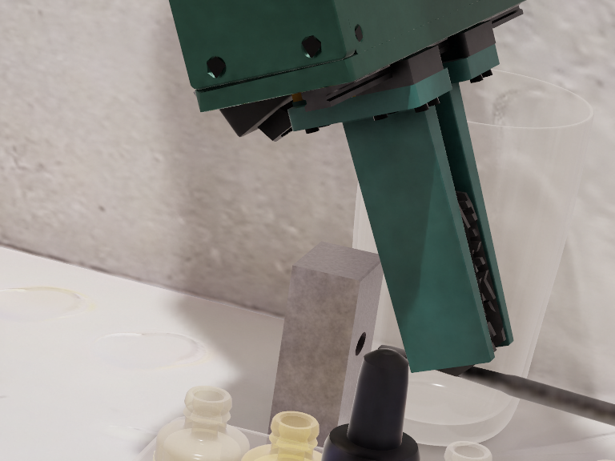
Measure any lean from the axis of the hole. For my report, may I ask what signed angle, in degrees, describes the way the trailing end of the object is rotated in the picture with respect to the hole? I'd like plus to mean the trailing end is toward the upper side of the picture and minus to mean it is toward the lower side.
-3°
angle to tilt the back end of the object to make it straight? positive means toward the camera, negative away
-6°
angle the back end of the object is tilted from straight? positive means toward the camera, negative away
+6°
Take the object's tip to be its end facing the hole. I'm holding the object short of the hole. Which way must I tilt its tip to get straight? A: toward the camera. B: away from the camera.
A
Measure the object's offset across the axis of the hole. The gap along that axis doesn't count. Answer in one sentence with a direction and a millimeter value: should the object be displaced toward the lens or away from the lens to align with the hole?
It should be displaced 4.7 mm away from the lens.
